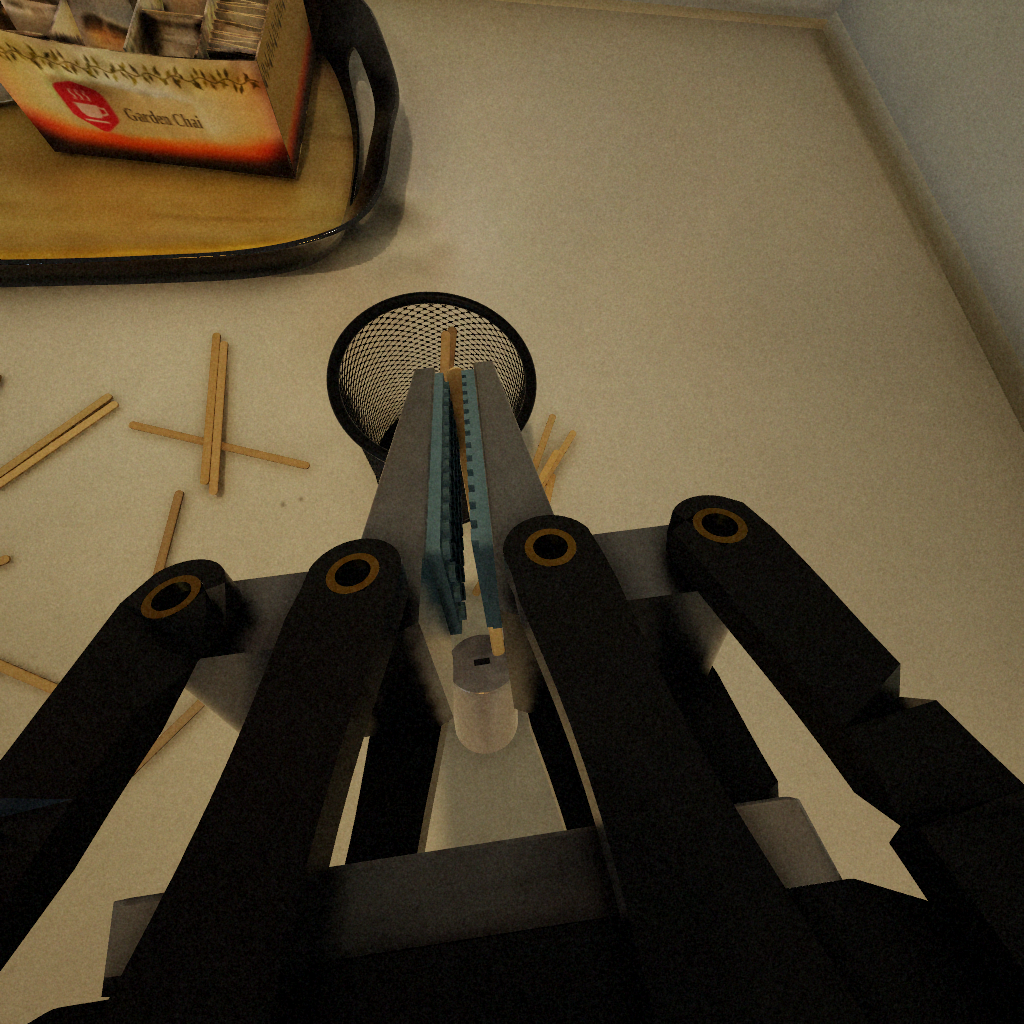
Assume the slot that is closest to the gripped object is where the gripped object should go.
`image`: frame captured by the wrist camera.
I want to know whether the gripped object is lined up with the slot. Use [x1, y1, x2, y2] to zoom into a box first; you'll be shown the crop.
[440, 600, 540, 700]
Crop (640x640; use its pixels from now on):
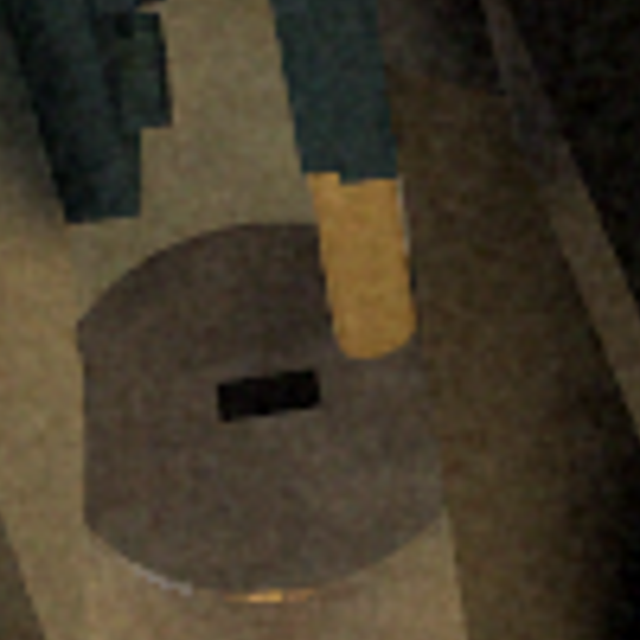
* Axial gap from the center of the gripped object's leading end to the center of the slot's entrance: 12.5 mm
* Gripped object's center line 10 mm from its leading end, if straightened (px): [373, 236]
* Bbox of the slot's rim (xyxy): [214, 367, 323, 423]
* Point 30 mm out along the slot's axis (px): [244, 66]

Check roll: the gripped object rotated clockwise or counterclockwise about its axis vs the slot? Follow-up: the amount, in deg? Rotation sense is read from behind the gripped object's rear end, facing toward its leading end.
Counterclockwise, 5.7°
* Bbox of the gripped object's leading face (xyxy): [339, 330, 417, 367]
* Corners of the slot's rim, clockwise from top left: [214, 383], [316, 367], [323, 406], [220, 423]
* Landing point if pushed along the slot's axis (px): [383, 478]
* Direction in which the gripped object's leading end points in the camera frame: [0.08, 0.82, 0.56]
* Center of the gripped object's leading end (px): [378, 348]

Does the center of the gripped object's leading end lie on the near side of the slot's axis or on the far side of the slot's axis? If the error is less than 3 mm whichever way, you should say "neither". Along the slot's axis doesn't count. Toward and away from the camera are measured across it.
Near side

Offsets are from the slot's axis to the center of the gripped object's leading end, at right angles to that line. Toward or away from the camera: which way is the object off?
Toward the camera
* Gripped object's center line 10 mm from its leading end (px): [361, 240]

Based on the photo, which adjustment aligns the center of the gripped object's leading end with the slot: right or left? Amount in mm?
Left, 7.0 mm

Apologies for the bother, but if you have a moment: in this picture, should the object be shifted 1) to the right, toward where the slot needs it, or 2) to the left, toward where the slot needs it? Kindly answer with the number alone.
2

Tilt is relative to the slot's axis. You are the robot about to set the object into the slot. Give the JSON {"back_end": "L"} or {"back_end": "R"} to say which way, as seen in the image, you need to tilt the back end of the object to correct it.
{"back_end": "R"}

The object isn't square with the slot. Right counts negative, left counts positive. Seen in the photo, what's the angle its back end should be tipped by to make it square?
-4.2°
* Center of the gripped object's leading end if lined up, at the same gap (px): [259, 265]
